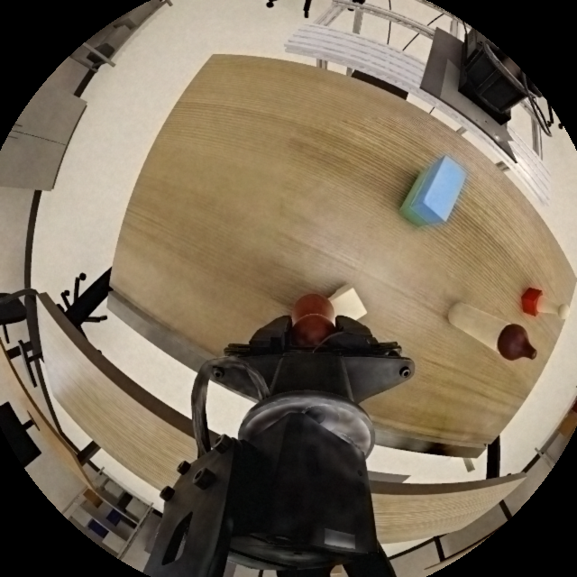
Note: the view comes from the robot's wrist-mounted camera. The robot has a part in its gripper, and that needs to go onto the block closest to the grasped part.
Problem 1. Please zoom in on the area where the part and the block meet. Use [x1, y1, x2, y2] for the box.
[220, 180, 420, 380]
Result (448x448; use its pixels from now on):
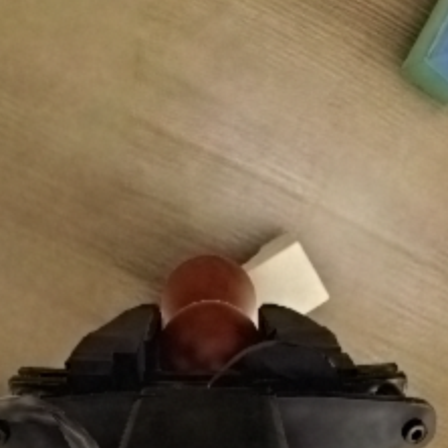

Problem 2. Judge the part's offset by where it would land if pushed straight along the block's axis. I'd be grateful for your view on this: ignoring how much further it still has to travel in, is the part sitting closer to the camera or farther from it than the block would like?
closer

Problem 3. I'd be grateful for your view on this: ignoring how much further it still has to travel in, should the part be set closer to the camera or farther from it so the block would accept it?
farther
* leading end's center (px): [208, 300]
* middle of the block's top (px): [252, 308]
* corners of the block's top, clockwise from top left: [172, 317], [297, 240], [331, 298], [208, 371]
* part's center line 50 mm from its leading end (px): [210, 344]
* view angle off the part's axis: 16 degrees
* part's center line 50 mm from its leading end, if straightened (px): [208, 345]
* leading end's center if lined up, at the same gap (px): [252, 310]
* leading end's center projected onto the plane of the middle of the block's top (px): [208, 298]
